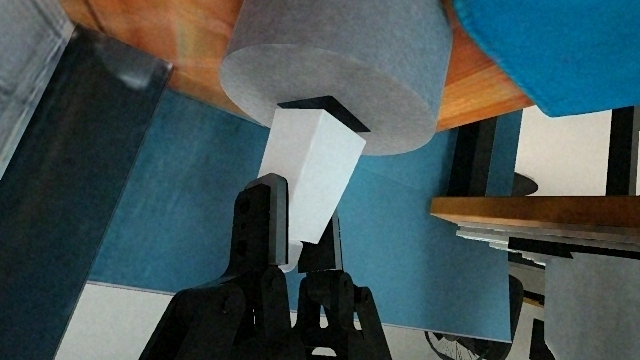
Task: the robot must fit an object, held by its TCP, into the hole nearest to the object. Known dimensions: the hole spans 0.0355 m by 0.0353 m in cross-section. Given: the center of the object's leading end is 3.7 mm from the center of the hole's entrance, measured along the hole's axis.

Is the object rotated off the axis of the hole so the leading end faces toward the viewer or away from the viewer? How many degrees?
6° toward
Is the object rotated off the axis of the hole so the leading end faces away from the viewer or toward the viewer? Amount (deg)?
6° toward
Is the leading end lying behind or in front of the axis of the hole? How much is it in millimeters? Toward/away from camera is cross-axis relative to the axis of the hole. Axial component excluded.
0.2 mm in front
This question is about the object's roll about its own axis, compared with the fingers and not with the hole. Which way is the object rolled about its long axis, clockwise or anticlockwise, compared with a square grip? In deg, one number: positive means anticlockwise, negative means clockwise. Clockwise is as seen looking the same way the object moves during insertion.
2
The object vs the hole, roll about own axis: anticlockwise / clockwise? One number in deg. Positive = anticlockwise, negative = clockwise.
2
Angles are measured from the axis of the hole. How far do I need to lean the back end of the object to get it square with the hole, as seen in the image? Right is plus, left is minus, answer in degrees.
4°
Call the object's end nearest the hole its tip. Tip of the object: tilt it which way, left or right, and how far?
4° to the left
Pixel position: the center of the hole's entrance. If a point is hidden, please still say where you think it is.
(324, 117)
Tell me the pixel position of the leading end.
(321, 124)
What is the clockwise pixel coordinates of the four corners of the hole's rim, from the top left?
(275, 103), (331, 95), (372, 131), (319, 134)
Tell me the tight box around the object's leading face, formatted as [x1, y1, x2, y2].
[274, 107, 368, 140]
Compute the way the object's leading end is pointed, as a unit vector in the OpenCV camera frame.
[0.33, -0.94, 0.08]
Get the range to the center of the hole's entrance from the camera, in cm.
14.3 cm
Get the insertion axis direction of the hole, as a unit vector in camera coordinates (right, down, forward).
[0.26, -0.95, 0.18]
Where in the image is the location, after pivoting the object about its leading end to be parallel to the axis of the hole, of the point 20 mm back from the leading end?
(310, 162)
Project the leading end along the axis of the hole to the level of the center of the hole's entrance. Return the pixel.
(323, 117)
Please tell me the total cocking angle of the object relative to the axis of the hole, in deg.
7
